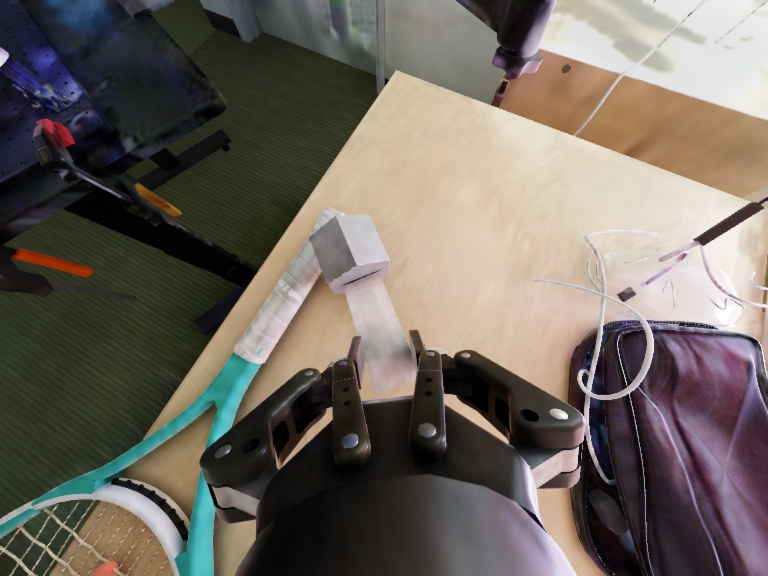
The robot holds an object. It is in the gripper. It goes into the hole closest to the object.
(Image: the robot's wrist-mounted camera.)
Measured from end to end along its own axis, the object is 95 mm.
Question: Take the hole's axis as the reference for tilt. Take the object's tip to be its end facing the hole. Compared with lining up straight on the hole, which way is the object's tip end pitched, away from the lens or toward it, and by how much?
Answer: Away from the lens, 15°
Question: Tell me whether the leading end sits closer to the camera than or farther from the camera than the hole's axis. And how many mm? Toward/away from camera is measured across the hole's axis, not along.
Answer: Unclear from this view: probably between 2 mm closer and 11 mm farther. I'd look again from closer, or from another side.
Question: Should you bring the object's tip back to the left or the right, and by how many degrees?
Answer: The left, 3°
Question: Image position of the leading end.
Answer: (361, 280)
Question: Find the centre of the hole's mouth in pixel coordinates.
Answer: (360, 278)
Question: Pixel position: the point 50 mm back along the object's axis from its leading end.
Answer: (378, 329)
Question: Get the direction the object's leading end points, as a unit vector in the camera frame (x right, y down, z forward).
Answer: [-0.33, -0.82, 0.47]
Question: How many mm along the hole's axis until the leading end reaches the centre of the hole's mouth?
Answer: 2 mm
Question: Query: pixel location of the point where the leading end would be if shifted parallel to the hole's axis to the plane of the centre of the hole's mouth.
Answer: (360, 278)
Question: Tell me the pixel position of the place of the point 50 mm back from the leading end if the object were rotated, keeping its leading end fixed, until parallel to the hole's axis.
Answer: (382, 330)
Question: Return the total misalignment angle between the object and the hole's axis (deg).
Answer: 15°
